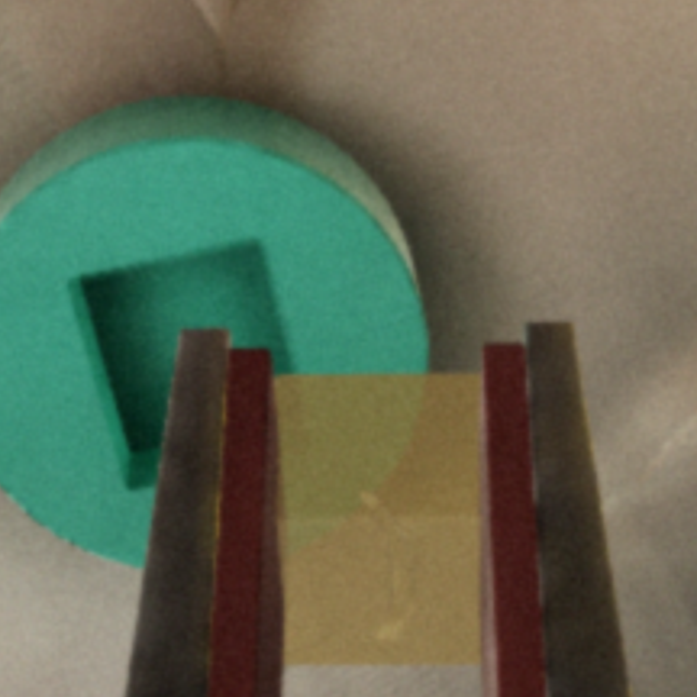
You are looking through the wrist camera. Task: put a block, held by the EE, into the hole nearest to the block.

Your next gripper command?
Tilt the block's tail end 4 degrees to the right and 26 degrees toward the viewer, pivoting on its leading end. Twist it 11 degrees anticlockwise, as seen from its tail end. Move the block 16 mm to the left and 5 mm away from the viewer. Then slide it straight in.

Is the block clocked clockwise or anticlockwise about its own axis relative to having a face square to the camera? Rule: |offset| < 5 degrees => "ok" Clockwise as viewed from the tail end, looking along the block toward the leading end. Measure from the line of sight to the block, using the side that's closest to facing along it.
ok
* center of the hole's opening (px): [191, 367]
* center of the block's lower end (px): [379, 452]
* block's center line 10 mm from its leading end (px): [380, 553]
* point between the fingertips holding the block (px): [379, 438]
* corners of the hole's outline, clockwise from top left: [64, 279], [260, 235], [313, 451], [126, 492]
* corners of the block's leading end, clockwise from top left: [273, 371], [485, 370], [475, 525], [282, 526]
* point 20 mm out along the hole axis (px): [189, 460]
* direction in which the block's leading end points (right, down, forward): [0.00, -0.76, 0.65]
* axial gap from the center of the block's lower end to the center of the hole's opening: 31 mm
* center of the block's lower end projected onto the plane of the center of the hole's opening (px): [355, 310]
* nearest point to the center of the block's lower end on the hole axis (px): [188, 516]
